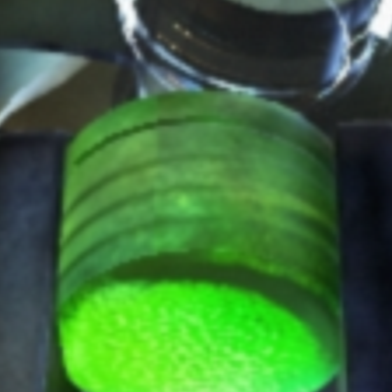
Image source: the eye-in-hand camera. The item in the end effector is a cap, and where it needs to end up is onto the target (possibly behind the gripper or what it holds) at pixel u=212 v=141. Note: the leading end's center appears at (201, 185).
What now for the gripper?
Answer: Tilt the cap's rear end 12° left, pivoting on its leading end. Then slide it straight on.

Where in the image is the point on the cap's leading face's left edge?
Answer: (56, 168)

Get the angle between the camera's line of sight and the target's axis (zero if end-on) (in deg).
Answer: 50

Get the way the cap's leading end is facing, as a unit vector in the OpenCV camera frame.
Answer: [-0.03, -0.75, 0.66]

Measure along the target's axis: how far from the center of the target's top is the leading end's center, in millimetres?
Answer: 5.1 mm

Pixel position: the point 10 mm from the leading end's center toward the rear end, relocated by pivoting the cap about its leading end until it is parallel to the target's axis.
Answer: (176, 272)

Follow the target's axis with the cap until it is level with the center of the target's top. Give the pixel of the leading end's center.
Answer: (213, 143)

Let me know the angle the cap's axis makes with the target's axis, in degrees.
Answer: 12
